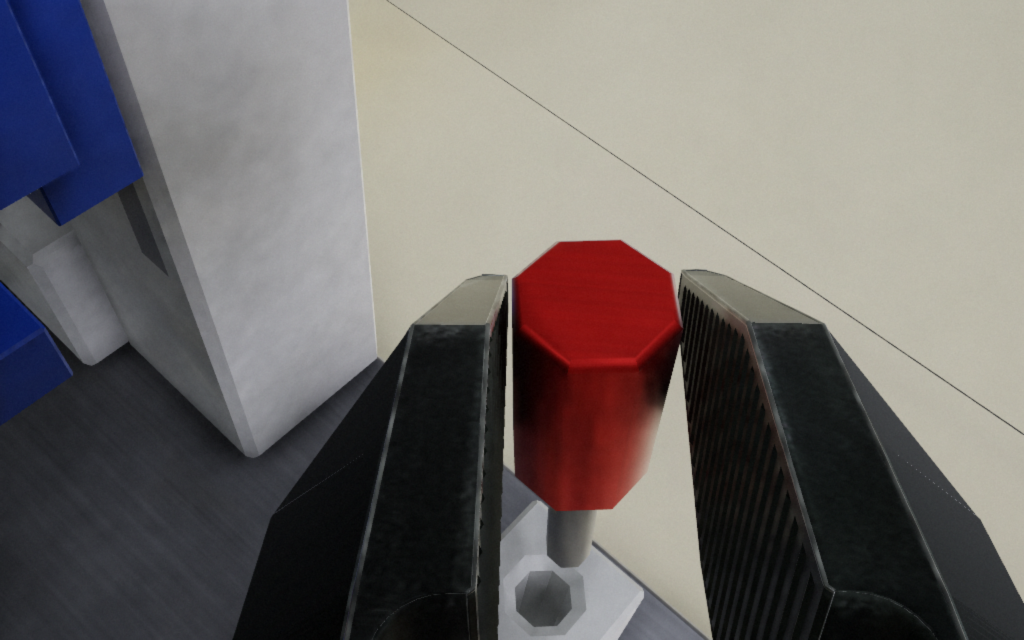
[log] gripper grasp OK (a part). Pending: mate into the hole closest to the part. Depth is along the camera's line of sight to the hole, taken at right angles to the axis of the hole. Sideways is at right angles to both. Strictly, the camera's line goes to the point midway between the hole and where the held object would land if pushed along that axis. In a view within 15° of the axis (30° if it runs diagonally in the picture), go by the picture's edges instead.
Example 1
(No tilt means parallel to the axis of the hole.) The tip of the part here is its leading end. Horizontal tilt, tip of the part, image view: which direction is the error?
Right
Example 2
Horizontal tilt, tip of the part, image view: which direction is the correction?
Left
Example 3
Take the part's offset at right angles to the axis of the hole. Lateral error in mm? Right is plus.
1 mm
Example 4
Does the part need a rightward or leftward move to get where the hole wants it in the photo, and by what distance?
Leftward, 1 mm
